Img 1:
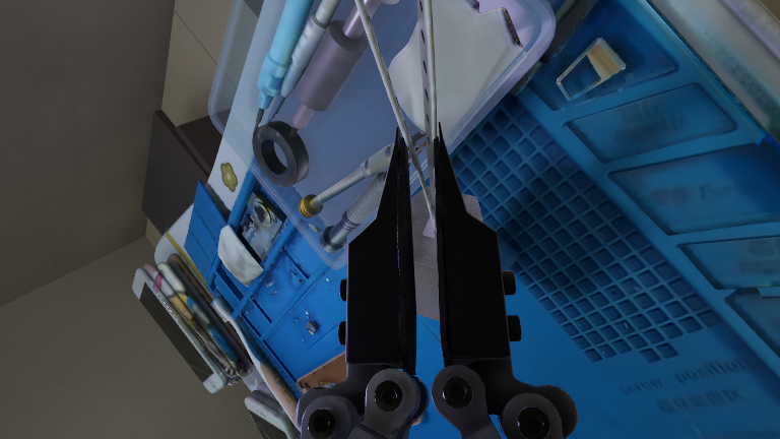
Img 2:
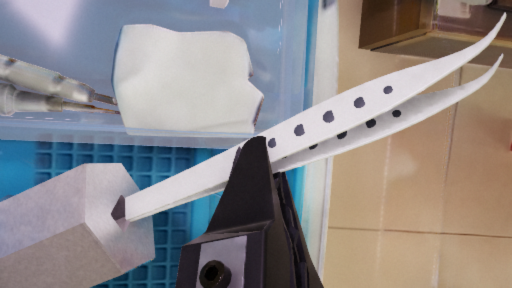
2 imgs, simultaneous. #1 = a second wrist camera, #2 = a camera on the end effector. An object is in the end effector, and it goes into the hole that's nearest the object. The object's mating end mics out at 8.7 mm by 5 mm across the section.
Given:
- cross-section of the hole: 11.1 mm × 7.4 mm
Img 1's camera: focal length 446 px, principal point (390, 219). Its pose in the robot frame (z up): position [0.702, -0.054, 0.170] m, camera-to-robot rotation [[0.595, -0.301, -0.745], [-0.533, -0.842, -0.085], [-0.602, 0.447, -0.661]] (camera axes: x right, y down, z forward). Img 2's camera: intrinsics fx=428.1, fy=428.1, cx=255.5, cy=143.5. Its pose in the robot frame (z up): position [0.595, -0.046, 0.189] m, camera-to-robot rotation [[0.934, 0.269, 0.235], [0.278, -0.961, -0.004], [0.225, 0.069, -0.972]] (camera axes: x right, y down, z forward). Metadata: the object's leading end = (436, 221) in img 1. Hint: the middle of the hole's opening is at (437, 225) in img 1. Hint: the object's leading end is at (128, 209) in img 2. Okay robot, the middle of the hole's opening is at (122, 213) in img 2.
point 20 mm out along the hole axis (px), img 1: (433, 189)
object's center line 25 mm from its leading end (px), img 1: (428, 179)
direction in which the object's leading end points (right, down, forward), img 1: [0.18, 0.51, 0.84]
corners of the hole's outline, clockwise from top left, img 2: (121, 193), (134, 211), (124, 233), (110, 214)
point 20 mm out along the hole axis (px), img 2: (180, 188)
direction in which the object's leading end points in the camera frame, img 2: [-0.89, 0.37, 0.27]
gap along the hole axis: 2.2 mm
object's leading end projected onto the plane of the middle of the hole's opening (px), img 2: (122, 212)
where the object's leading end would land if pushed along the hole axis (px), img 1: (436, 224)

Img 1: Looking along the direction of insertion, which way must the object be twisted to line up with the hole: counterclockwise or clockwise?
clockwise

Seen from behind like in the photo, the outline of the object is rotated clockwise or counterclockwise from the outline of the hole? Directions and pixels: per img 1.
counterclockwise

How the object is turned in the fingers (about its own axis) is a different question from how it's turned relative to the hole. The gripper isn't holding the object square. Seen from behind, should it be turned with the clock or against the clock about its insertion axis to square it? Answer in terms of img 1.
It should be turned with the clock.

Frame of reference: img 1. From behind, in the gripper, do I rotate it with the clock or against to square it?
with

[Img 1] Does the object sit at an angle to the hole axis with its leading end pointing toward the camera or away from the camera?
away

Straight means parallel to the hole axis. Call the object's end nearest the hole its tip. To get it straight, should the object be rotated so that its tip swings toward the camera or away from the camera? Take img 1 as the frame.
Toward the camera
